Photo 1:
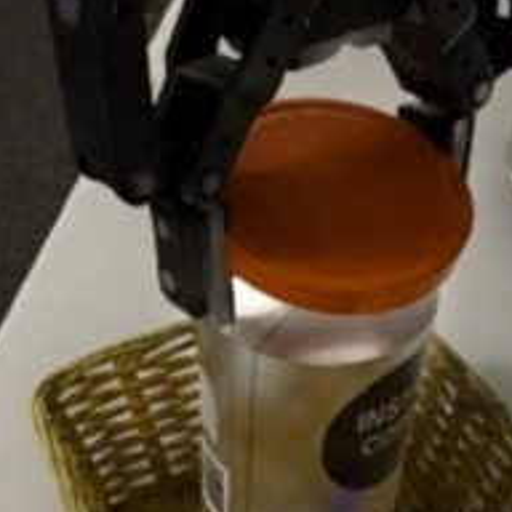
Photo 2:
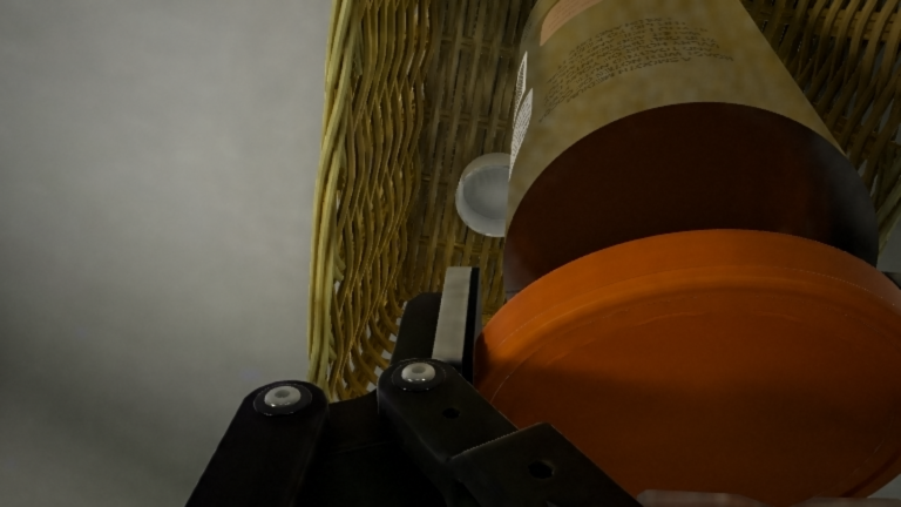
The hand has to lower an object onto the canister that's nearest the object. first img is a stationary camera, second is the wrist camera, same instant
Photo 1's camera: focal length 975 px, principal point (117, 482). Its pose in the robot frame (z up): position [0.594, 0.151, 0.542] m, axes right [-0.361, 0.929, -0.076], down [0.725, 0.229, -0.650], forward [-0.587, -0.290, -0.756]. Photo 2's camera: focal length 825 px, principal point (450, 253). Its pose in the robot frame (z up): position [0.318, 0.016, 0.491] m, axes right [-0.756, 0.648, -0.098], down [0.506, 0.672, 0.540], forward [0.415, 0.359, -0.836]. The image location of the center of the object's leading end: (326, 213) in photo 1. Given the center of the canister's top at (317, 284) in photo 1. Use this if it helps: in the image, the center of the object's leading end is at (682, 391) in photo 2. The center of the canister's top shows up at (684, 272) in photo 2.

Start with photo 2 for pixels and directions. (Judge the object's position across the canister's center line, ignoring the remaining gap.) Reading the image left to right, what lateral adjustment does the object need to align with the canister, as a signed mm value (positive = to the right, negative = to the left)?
+4.9 mm

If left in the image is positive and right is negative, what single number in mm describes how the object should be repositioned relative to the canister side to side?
-4.9 mm

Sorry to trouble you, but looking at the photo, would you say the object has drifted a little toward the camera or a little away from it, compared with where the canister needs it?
away

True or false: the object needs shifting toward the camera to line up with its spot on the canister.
True

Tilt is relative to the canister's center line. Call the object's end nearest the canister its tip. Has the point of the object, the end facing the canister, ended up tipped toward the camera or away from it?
Toward the camera
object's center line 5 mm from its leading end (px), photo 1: (330, 199)
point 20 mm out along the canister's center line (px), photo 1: (322, 228)
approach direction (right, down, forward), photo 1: [0.08, 0.65, 0.76]
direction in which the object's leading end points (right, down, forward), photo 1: [-0.07, 0.53, 0.84]
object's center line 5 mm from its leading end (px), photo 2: (687, 415)
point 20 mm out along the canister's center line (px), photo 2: (699, 335)
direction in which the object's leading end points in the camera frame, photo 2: [0.04, -0.69, 0.72]
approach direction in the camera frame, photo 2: [0.10, -0.54, 0.84]
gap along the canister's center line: 29.5 mm
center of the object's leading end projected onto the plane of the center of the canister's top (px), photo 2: (662, 292)
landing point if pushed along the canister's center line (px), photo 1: (317, 297)
